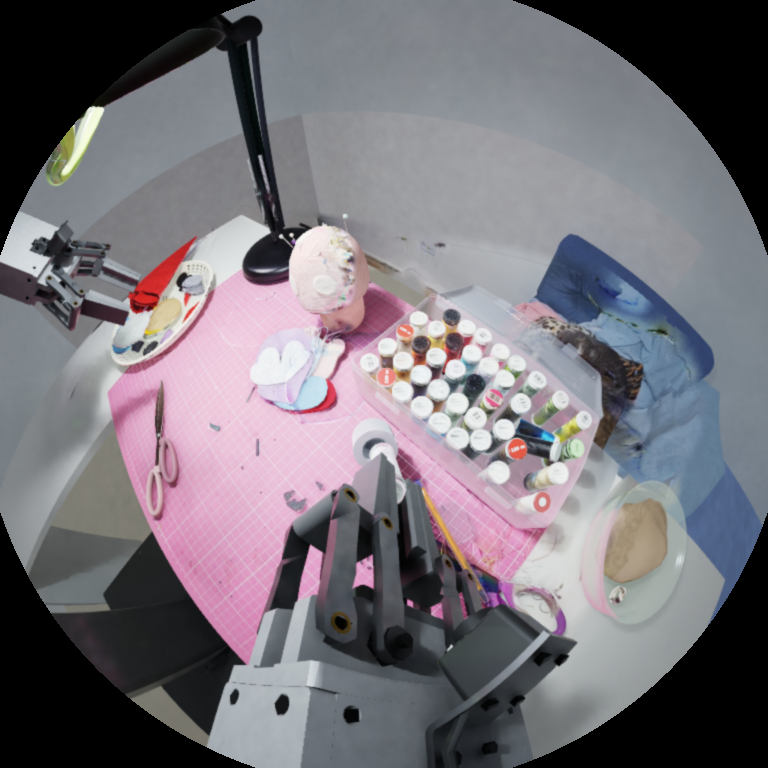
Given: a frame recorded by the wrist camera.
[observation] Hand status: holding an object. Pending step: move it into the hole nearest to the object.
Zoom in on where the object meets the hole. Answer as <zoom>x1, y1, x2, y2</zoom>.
<zoom>320, 400, 420, 500</zoom>
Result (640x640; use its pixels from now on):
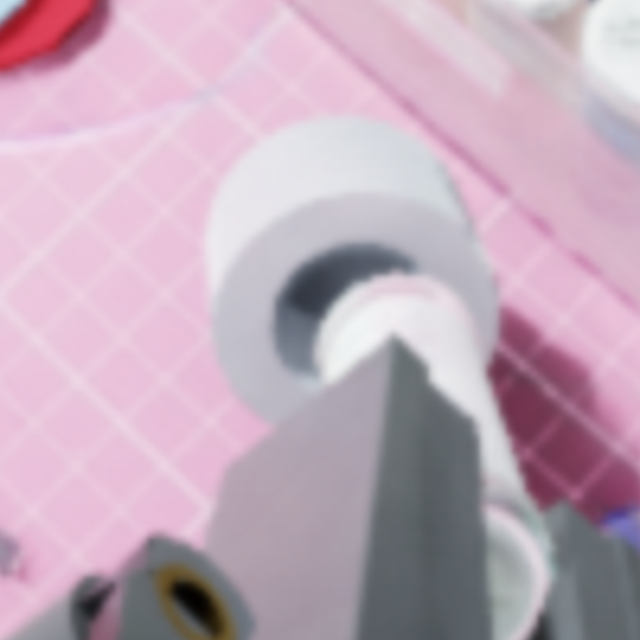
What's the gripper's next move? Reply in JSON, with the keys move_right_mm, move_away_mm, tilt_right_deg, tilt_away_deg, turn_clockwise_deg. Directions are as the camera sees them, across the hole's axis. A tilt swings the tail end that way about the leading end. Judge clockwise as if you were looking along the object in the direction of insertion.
{"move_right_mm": -3.9, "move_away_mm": -0.4, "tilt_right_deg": 0, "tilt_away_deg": 4, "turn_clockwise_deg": 0}
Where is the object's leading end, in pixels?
[397, 349]
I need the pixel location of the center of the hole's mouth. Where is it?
[357, 324]
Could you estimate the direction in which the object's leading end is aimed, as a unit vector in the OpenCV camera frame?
[-0.11, -0.14, 0.98]
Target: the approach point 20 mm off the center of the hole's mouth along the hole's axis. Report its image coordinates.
[375, 399]
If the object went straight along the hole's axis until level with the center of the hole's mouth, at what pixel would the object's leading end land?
[389, 320]
